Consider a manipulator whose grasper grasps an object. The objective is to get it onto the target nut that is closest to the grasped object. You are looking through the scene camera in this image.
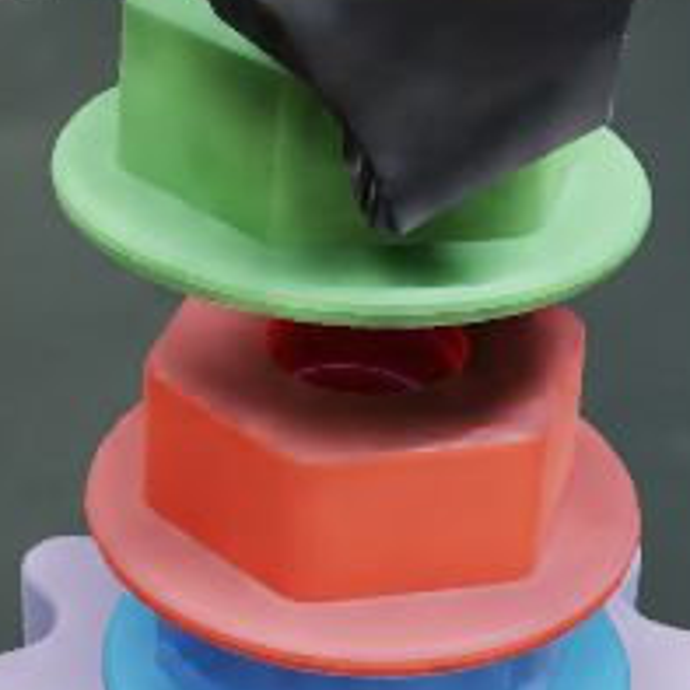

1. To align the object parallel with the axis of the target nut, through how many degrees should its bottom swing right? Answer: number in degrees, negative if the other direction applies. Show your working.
Bottom at [344, 194]
10 mm back along its center line: [359, 36]
If it were straight, that would be at [353, 38]
The difference has a component of 5.0 px right
At about 17.82 px/mm, that's 5.0 / 17.82 = 0.3 mm
Its rear end leans asin(0.3 / 10) = 2° that way, so its bottom points left
Answer: 2
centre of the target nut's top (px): [366, 337]
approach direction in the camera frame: [0.03, 0.86, 0.52]
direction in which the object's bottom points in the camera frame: [0.00, 0.87, 0.49]
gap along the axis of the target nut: 9.8 mm
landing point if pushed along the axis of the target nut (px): [336, 336]
